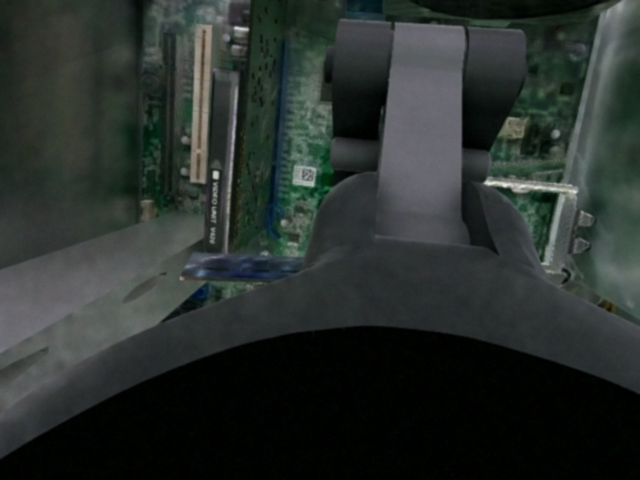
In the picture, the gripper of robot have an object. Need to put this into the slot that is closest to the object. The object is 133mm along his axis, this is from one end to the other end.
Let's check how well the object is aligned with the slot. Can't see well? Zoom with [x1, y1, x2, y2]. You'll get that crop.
[70, 170, 320, 420]
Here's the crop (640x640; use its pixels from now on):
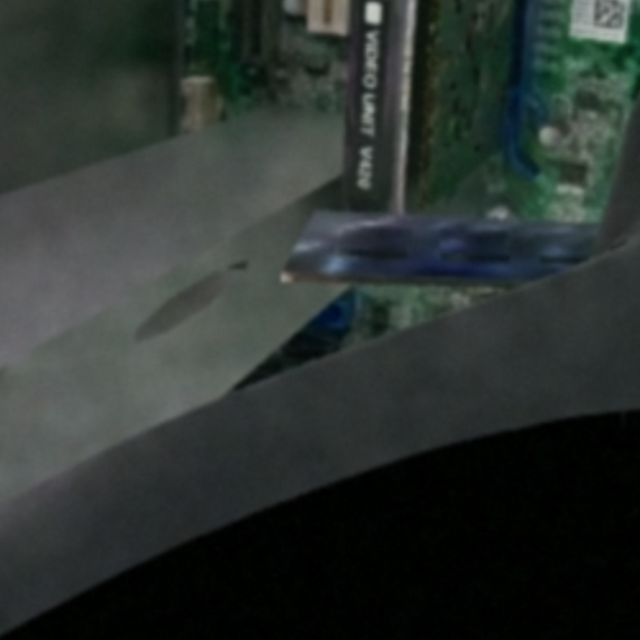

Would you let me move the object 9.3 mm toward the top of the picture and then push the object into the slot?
No. That move goes the wrong way. Swing the object's back end 6° toward the bottom of the picture and 13° nearer to the camera, pivoting on its leading end. Move the object 9.3 mm toward the bottom of the picture. Then slide it straight in.
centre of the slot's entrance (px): (196, 297)
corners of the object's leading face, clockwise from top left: (314, 210), (314, 218), (282, 281), (282, 272)
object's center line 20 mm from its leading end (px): (445, 248)
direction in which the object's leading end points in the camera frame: [-0.98, -0.05, -0.17]
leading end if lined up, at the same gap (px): (288, 309)
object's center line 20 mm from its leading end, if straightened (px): (440, 261)
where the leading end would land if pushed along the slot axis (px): (209, 230)
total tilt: 14°
